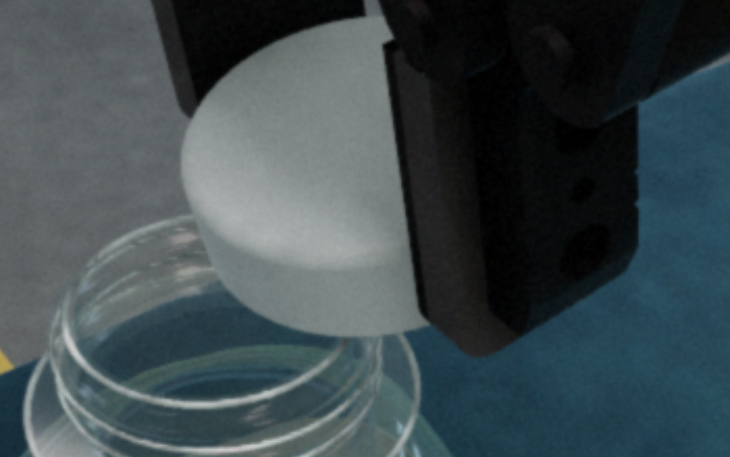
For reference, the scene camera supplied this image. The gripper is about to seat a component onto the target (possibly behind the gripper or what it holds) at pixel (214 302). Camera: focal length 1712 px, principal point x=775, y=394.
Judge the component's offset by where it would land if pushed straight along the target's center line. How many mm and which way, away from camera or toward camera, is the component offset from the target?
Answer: 4 mm away from the camera.

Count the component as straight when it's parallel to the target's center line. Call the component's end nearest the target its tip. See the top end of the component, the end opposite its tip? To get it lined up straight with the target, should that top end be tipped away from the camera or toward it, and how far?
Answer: Away from the camera, 5 degrees.

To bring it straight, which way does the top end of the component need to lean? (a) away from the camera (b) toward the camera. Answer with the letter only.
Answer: a

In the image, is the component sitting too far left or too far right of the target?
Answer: Right

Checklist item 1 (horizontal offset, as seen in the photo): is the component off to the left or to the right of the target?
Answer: Right

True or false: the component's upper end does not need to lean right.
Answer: false

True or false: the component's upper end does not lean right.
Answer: true

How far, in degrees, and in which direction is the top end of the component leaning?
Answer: 9° to the left
